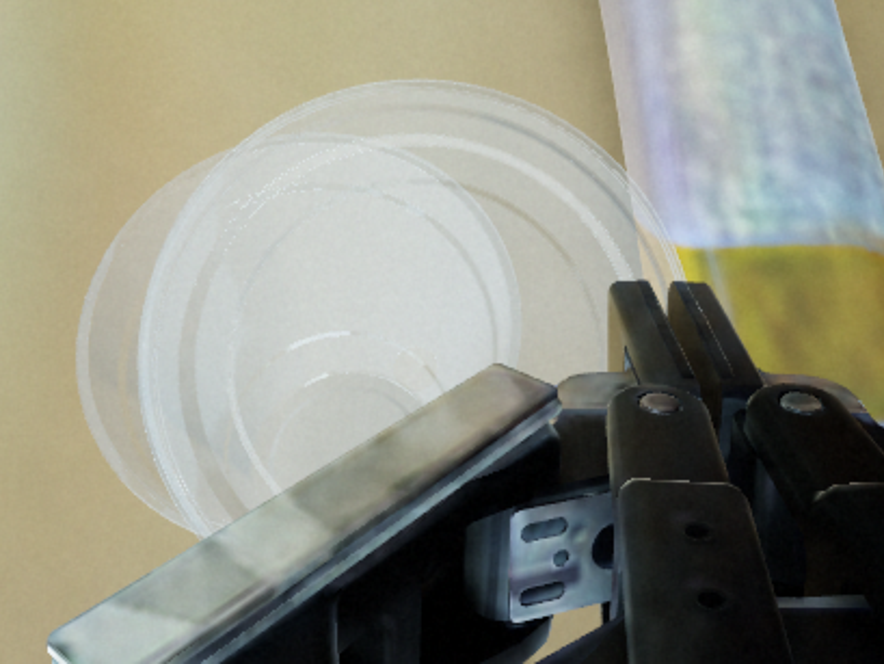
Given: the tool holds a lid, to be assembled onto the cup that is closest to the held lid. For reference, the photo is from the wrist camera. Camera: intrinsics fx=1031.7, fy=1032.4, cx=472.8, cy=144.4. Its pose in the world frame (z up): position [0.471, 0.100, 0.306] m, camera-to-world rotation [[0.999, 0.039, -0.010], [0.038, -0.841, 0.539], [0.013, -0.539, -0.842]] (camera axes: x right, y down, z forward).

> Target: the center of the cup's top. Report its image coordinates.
x=301, y=315
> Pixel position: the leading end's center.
x=418, y=358
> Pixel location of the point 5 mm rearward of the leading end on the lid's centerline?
x=416, y=364
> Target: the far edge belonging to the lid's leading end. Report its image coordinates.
x=331, y=92
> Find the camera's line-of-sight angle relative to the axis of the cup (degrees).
24.6°
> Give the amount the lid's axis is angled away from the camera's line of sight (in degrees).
13.2°
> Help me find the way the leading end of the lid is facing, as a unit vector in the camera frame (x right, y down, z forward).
[0.00, -0.02, 1.00]
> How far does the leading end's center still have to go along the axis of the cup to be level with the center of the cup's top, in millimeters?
29.4 mm
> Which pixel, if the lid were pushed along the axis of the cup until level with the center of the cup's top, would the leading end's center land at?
x=423, y=413
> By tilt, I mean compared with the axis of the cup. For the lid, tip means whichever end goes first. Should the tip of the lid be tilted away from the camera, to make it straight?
No
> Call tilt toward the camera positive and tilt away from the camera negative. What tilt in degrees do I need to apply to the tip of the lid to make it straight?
+32.8°
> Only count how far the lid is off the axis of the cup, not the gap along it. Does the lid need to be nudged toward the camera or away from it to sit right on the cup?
Away from it
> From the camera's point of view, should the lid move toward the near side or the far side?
Toward the far side.
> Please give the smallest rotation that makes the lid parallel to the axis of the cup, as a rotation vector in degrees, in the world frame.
[-34, -1, 0]
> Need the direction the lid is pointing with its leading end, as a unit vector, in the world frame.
[-0.01, 0.56, -0.83]
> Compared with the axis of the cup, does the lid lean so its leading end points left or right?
Right
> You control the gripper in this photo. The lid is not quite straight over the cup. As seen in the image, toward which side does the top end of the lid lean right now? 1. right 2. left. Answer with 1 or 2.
2
